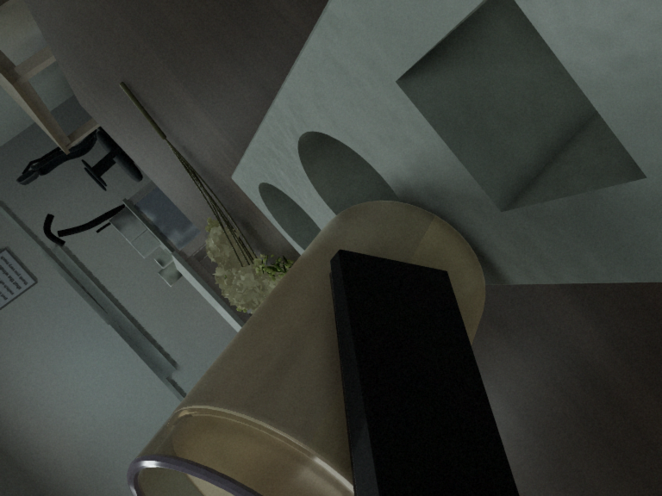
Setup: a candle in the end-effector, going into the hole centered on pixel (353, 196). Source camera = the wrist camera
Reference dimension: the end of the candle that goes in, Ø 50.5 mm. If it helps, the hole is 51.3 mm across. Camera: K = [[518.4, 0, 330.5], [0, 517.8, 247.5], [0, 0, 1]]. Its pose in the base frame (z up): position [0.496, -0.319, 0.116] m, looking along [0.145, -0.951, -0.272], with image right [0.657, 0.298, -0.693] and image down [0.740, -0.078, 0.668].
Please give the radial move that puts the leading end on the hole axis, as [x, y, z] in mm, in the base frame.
[-23.2, -18.2, 0.0]

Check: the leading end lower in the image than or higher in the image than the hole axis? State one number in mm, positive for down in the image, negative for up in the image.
26.3

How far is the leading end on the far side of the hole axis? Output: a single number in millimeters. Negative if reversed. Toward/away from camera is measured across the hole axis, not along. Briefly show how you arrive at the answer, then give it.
Leading end at [399, 272], hole at [353, 196]
Gap along the axis ≈ 11.7 mm
Pushed straight in, it lands at [425, 245]
Its miss has a component of 16.7 px toward the camera
Scale that way ≈ 1.24 px/mm
Offset = 16.7 / 1.24 = 13.5 mm
So: -13.5

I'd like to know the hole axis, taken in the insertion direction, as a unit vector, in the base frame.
[0.00, 0.00, -1.00]

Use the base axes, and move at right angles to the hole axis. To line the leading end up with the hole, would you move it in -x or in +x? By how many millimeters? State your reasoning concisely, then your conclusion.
Move down in the image ≈ -26.3 mm, along [0.98, 0.19, 0.00]
Move away from the camera ≈ 13.5 mm, along [0.19, -0.98, 0.00]
x: -26.3 × 0.98 + 13.5 × 0.19 = -23.2 mm
So: -x, 23.2 mm

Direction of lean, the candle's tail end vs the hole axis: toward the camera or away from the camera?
Toward

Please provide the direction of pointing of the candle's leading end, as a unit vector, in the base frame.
[-0.04, -0.50, -0.87]
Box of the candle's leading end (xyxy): [323, 198, 486, 335]
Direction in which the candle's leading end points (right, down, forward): [0.43, -0.57, 0.70]
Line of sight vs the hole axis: 69 deg
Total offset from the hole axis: 29.5 mm
